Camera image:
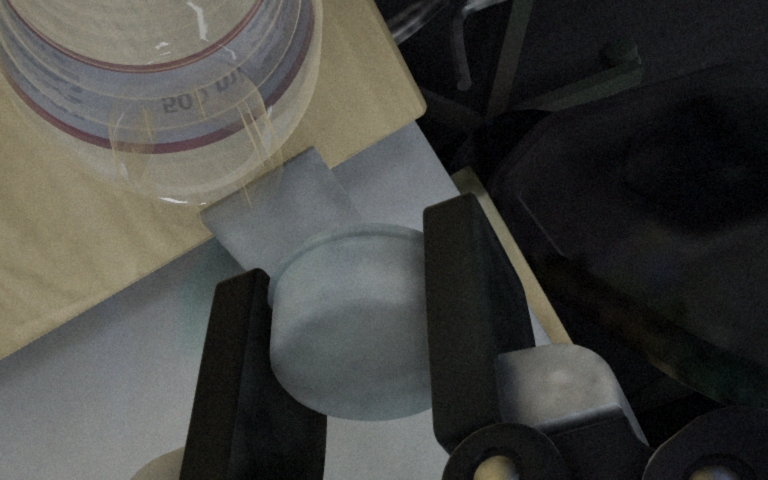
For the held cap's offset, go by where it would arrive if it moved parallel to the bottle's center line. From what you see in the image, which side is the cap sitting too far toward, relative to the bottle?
The right
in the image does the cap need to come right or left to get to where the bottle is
left
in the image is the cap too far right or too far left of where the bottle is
too far right
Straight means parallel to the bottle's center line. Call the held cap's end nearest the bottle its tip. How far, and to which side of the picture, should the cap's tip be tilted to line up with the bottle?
18° to the left
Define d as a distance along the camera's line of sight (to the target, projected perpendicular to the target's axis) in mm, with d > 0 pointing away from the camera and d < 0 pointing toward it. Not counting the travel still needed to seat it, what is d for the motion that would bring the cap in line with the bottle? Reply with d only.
-9.0
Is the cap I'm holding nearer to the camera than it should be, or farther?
It's farther than it should be.
